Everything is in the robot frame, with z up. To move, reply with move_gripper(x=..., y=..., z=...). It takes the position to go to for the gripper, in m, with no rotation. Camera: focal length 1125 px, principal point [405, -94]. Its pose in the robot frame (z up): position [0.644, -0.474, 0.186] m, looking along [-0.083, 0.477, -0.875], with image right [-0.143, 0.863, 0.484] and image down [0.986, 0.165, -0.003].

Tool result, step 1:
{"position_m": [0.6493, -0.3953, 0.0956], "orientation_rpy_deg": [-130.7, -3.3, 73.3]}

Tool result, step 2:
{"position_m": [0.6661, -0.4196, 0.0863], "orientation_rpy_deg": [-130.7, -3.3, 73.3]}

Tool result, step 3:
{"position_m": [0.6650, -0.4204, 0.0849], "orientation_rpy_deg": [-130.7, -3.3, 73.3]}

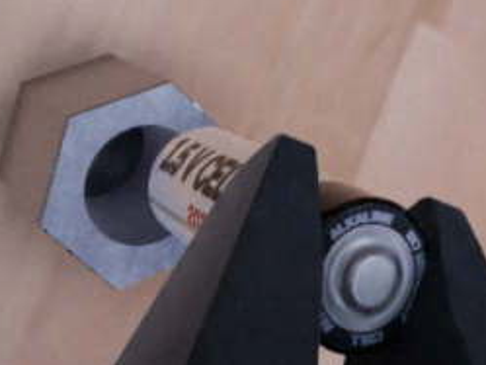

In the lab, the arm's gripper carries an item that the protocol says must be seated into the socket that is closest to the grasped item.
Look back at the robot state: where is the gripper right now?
[0.6650, -0.4204, 0.0849]
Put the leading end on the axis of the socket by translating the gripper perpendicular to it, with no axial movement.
move_gripper(x=0.6690, y=-0.4225, z=0.0849)
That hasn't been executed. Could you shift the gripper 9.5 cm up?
move_gripper(x=0.6650, y=-0.4204, z=0.1799)
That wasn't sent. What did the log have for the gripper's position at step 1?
[0.6493, -0.3953, 0.0956]
